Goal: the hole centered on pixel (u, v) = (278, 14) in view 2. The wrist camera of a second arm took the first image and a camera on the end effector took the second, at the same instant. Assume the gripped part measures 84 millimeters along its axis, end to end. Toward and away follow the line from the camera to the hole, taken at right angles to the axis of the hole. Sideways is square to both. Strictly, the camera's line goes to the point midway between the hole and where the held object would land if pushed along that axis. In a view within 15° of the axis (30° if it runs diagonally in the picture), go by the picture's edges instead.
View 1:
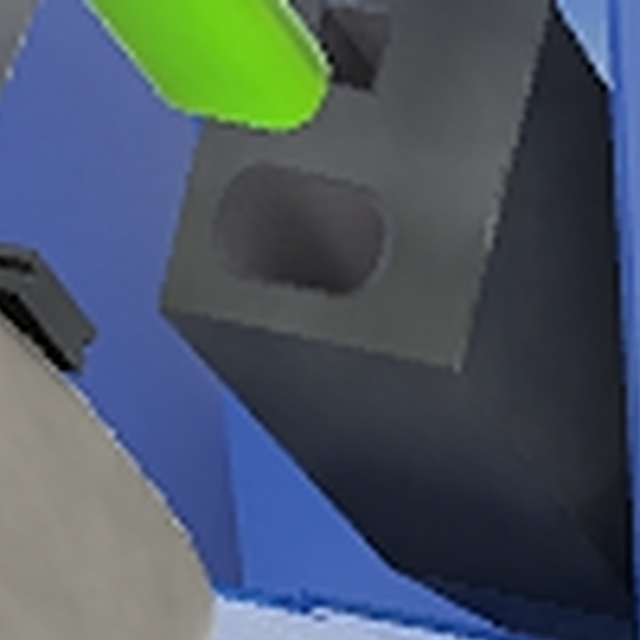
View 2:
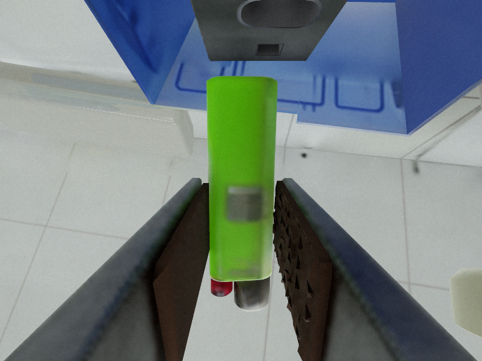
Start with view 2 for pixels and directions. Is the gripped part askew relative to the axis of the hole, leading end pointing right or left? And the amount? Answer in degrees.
0.3° right
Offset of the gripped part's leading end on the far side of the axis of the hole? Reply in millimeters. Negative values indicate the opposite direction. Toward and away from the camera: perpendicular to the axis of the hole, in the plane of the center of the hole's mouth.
-1
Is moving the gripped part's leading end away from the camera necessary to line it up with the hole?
Yes
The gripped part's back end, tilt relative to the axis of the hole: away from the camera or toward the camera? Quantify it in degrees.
0.2° away
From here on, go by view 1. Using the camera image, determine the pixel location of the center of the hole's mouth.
[303, 231]
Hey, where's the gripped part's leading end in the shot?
[252, 82]
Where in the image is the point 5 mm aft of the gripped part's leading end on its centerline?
[219, 40]
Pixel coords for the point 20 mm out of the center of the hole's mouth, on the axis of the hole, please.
[179, 77]
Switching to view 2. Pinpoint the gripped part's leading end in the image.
[242, 79]
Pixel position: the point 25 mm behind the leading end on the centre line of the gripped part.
[241, 150]
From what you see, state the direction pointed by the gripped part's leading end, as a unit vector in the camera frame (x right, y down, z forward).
[0.00, -0.99, -0.11]
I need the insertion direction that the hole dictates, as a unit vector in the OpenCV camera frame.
[0.00, -0.99, -0.10]
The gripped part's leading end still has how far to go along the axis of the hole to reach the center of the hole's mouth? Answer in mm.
21 mm
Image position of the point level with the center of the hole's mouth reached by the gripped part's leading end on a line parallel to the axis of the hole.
[241, 14]
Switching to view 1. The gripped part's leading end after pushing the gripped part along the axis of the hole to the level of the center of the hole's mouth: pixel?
[380, 248]
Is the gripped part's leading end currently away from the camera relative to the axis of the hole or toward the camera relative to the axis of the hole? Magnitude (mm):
11 mm toward
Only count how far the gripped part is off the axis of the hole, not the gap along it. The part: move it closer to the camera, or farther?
Farther
